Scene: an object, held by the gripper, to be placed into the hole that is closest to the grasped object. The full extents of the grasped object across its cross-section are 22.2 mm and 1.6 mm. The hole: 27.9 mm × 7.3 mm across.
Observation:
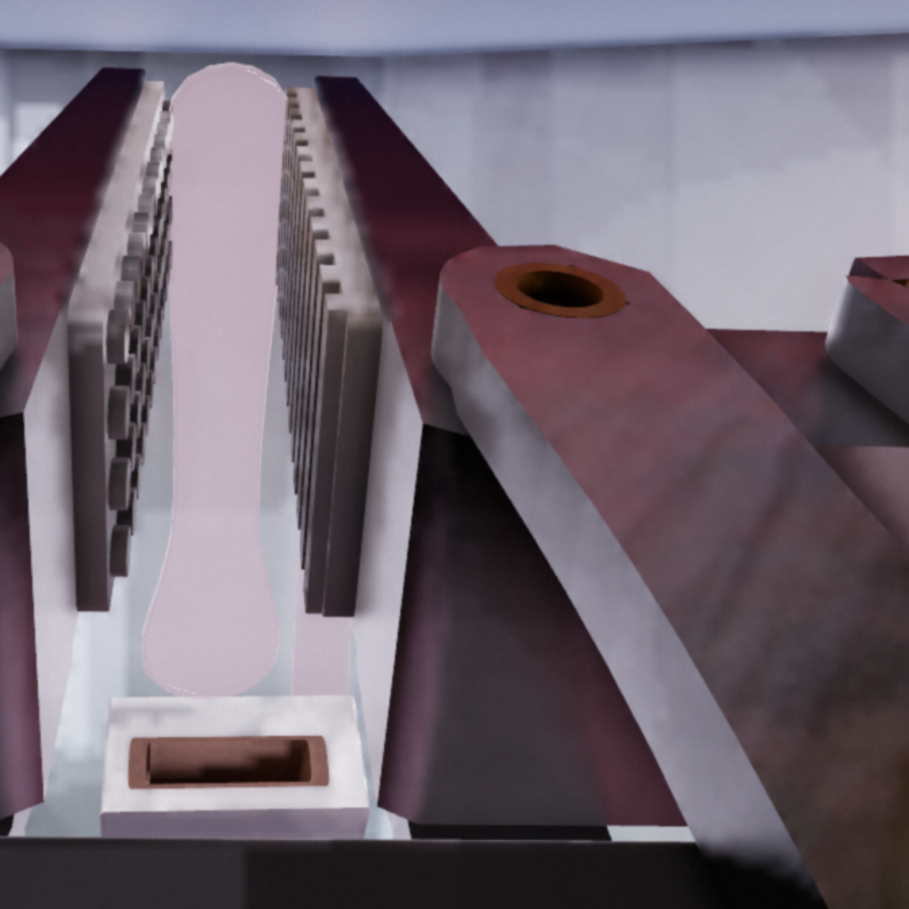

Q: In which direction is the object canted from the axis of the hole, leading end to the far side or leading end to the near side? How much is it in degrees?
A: 5° to the far side
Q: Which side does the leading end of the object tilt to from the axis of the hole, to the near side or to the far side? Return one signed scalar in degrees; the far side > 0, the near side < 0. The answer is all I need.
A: 5
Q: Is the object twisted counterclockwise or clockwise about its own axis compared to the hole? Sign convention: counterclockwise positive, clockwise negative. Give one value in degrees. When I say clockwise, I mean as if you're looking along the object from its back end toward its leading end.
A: 2
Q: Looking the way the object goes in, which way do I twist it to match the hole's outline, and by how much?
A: Clockwise, 2°
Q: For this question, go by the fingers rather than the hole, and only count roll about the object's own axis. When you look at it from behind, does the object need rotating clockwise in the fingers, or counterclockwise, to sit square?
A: clockwise
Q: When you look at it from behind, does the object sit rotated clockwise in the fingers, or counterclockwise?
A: counterclockwise
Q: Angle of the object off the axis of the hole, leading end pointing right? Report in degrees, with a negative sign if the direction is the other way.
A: 1
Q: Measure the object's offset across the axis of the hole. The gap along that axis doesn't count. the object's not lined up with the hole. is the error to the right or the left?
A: to the left
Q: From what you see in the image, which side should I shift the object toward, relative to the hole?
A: The right
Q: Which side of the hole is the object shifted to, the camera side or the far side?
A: The far side, 7.1 mm.
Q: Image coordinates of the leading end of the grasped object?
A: [209, 696]
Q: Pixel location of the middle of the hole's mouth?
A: [228, 761]
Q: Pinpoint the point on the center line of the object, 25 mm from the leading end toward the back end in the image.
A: [212, 615]
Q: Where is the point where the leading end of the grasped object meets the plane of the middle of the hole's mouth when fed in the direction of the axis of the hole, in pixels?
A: [207, 720]
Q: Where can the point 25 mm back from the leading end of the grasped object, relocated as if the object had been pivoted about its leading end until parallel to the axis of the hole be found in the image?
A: [216, 602]
